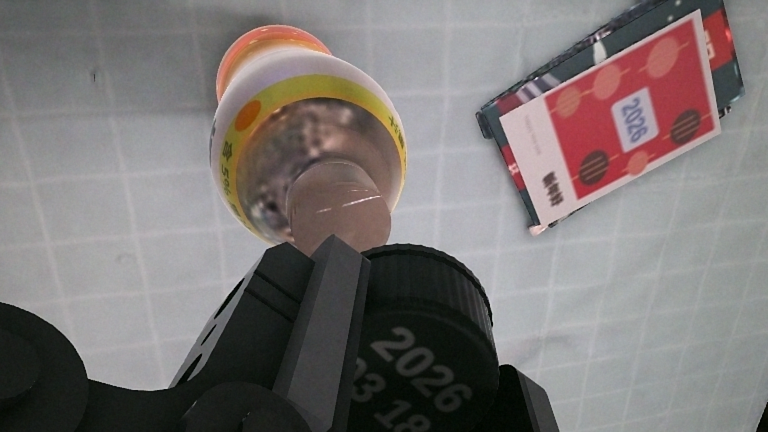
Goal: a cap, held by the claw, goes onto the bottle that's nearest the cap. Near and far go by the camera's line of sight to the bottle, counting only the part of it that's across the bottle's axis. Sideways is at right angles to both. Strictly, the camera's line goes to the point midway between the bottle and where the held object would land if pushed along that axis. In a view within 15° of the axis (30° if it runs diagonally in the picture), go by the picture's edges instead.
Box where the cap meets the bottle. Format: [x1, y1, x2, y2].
[240, 60, 590, 410]
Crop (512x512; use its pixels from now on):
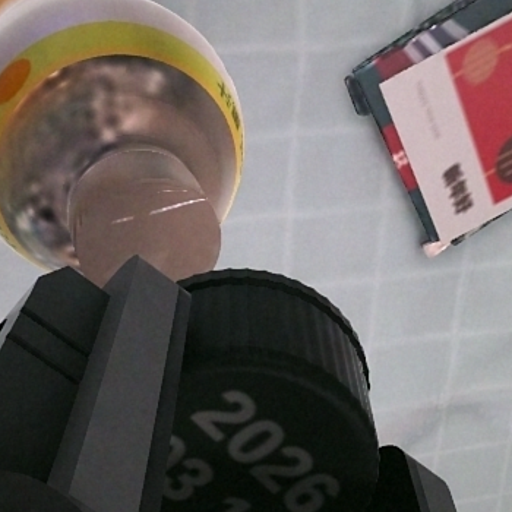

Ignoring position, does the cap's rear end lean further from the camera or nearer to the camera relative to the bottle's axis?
nearer

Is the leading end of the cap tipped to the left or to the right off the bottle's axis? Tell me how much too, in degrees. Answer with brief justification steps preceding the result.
Leading end at (238, 380)
10 mm back along its center line: (238, 433)
If it were straight, that would be at (263, 432)
The difference has a component of 23.7 px to the left
At about 9.21 px/mm, that's 23.7 / 9.21 = 2.6 mm
Its rear end leans asin(2.6 / 10) = 15° that way, so its leading end points to the right
Answer: right, 15 deg

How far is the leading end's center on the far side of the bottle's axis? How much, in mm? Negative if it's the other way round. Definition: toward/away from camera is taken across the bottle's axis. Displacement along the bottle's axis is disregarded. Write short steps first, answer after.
Leading end at (238, 380), bottle at (151, 246)
Gap along the axis ≈ 46.4 mm
Pushed straight on, it lands at (165, 227)
Its miss has a component of 11.4 px nearer to the camera
Scale that way ≈ 5.26 px/mm
Offset = 11.4 / 5.26 = 2.2 mm
Answer: -2.2

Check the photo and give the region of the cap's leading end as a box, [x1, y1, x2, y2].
[112, 266, 367, 481]

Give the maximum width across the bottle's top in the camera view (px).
146 px

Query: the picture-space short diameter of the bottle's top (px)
129 px

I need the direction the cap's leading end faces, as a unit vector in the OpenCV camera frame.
[0.04, -0.41, 0.91]

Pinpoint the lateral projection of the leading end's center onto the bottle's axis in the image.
(218, 406)
